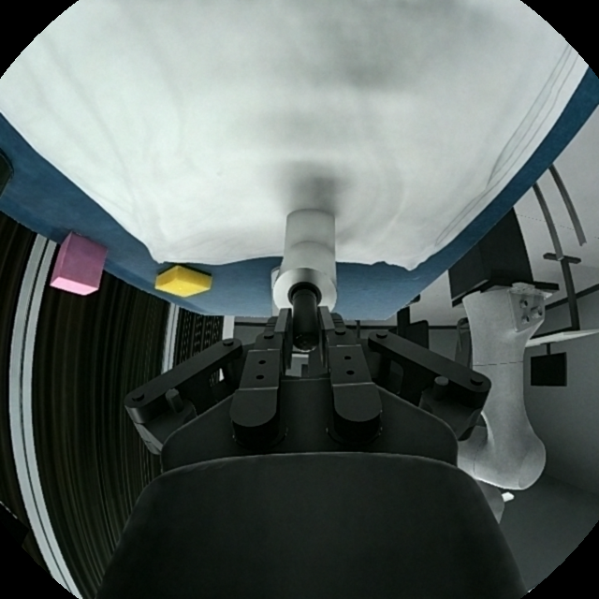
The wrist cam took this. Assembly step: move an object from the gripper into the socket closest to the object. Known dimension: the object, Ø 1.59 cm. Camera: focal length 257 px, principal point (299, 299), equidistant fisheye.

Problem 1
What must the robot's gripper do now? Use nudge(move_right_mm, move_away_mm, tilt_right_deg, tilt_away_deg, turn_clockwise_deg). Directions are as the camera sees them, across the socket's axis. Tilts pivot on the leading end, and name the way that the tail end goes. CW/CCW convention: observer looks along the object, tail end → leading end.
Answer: nudge(-0.1, 0.5, -6, 1, 0)
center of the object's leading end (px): (304, 299)
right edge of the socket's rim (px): (318, 298)
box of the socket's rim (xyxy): [290, 284, 318, 307]
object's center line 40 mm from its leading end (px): (305, 337)
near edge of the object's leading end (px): (305, 289)
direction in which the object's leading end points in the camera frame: [-0.01, -0.54, 0.84]
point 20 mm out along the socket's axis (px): (302, 313)
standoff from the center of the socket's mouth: 4.1 mm
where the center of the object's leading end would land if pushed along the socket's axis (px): (304, 295)
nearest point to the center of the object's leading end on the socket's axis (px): (304, 299)
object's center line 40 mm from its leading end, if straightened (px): (298, 338)
